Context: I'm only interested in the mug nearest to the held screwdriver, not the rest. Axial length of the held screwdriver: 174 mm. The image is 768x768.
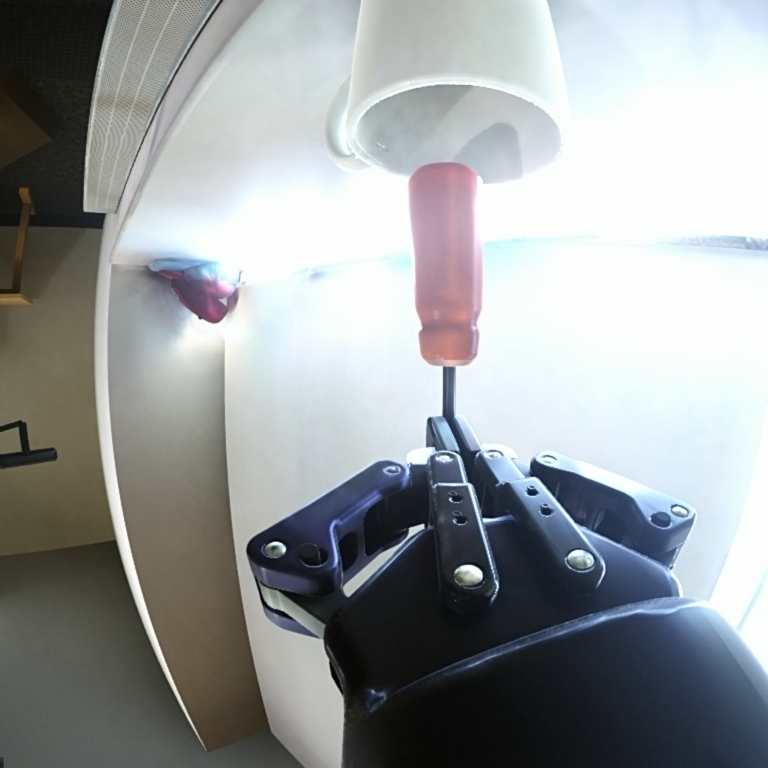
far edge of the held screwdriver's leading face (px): [444, 186]
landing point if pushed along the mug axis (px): [444, 165]
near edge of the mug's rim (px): [460, 84]
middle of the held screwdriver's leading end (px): [444, 174]
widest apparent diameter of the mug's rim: 208 px
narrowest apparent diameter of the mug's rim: 99 px
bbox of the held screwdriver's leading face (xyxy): [410, 160, 478, 186]
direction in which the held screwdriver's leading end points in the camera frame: [-0.02, -0.99, -0.12]
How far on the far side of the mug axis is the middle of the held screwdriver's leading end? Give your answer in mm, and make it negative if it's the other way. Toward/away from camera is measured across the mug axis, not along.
+20
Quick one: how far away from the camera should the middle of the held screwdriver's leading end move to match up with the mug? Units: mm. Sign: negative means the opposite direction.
-20
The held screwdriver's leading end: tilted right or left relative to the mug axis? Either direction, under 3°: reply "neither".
left
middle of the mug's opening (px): [458, 145]
